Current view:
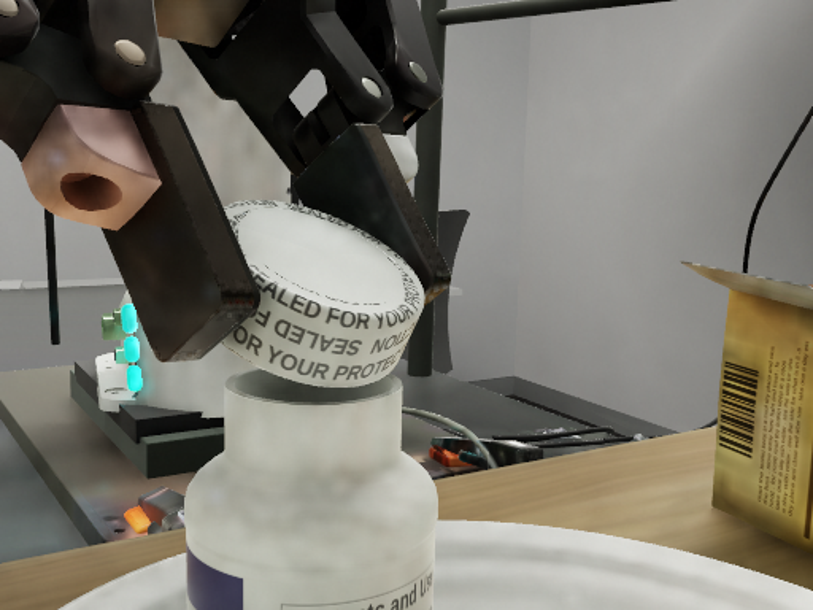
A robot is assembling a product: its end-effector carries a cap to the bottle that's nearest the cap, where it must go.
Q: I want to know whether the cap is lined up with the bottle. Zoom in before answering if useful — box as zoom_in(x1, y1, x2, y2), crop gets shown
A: zoom_in(90, 90, 510, 510)
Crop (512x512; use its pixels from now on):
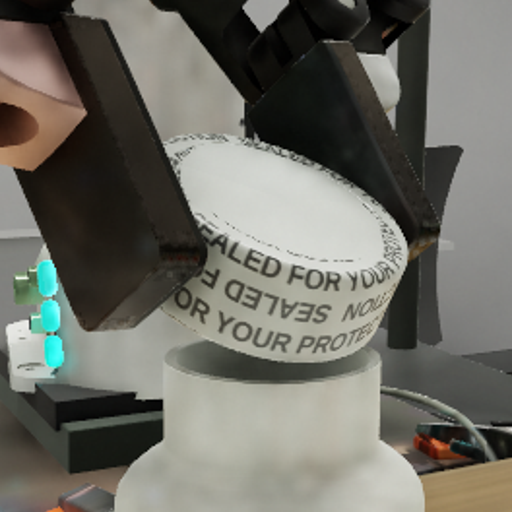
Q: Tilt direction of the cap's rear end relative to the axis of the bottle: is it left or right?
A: right
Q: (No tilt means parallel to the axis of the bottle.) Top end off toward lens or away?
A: toward
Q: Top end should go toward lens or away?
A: away
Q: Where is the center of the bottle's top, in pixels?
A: [273, 354]
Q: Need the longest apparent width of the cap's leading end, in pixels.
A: 266
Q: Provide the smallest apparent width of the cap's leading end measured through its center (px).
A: 127
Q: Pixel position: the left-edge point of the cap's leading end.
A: [118, 246]
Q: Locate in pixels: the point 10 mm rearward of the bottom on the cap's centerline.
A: [271, 230]
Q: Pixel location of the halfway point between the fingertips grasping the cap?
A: [286, 290]
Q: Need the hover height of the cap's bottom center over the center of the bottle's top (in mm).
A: 10.1
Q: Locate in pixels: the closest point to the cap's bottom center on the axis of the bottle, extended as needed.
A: [274, 288]
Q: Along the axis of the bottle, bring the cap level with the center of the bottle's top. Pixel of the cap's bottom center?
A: [247, 353]
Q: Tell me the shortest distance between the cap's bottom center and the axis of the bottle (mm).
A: 4.0
